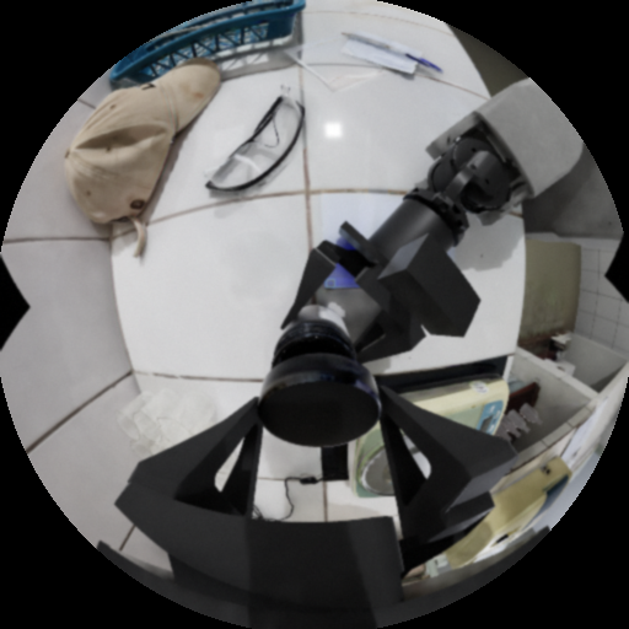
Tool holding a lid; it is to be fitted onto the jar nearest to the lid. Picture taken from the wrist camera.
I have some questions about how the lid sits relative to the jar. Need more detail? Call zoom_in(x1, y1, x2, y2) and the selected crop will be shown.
zoom_in(260, 320, 420, 480)
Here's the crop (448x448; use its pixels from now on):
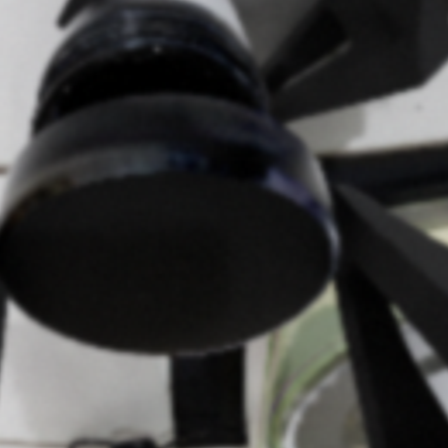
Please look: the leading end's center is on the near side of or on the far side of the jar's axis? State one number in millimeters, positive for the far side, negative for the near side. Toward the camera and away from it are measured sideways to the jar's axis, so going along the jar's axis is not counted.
-0.8
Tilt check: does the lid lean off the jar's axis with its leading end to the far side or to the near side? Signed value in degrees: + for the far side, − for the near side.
-15
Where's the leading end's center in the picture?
[165, 215]
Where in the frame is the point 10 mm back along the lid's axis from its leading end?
[166, 254]
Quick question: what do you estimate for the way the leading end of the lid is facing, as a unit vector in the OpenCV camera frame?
[-0.01, -0.48, 0.88]
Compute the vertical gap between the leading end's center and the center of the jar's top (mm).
23.1
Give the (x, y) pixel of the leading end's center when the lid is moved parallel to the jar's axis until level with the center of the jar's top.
[165, 160]
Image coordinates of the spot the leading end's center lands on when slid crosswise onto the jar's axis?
[147, 218]
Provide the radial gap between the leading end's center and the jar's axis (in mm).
3.6
